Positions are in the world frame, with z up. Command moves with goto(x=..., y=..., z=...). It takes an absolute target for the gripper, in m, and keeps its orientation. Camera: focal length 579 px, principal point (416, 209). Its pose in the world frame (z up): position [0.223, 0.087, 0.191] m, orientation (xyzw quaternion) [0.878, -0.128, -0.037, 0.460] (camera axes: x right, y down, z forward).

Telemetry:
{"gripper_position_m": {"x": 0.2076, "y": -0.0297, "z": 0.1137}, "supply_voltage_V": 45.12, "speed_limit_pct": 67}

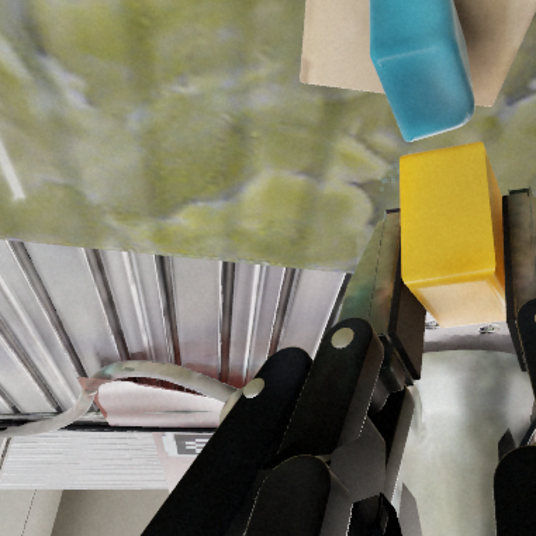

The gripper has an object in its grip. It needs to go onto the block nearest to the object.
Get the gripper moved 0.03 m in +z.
goto(x=0.2076, y=-0.0297, z=0.1437)

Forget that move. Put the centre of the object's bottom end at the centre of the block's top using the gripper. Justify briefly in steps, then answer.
Now at {"x": 0.2076, "y": -0.0297, "z": 0.1137}
Move by {"x": -0.0026, "y": 0.0128, "z": -0.0163}
x: 0.2076 - 0.0026 = 0.2050
y: -0.0297 + 0.0128 = -0.0169
z: 0.1137 - 0.0163 = 0.0974
=> goto(x=0.2050, y=-0.0169, z=0.0974)
